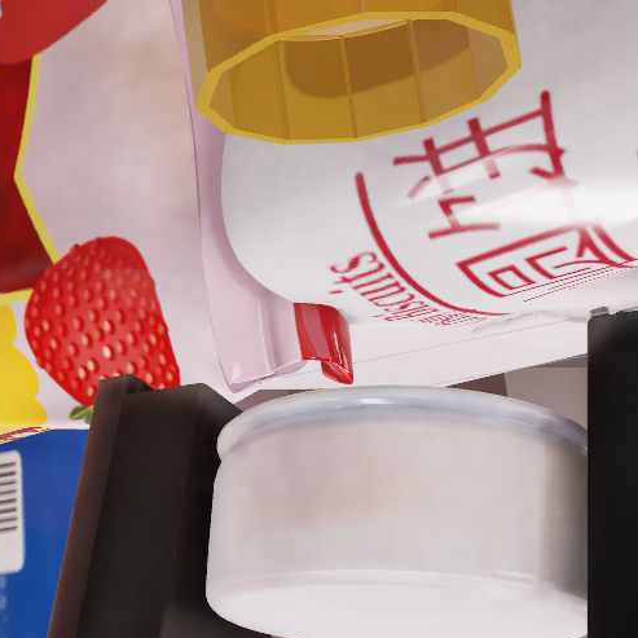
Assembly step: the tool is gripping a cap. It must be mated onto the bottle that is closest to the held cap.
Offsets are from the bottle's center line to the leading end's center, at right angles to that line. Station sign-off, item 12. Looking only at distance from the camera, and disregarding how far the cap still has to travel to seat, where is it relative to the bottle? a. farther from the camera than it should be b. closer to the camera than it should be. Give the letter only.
a

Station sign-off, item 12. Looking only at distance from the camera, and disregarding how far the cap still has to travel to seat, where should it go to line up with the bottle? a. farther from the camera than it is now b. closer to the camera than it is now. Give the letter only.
b

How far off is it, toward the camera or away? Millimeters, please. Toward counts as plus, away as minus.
-6.4 mm

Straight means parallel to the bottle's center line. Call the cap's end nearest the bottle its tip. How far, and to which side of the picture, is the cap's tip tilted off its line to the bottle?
10° to the right

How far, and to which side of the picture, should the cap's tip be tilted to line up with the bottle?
10° to the left

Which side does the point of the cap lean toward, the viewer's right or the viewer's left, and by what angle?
The viewer's right, 10°

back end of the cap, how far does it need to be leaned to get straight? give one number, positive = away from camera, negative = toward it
+16°

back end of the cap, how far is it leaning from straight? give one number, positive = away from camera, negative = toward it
-16°

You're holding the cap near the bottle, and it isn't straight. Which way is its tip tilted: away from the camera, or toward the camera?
away
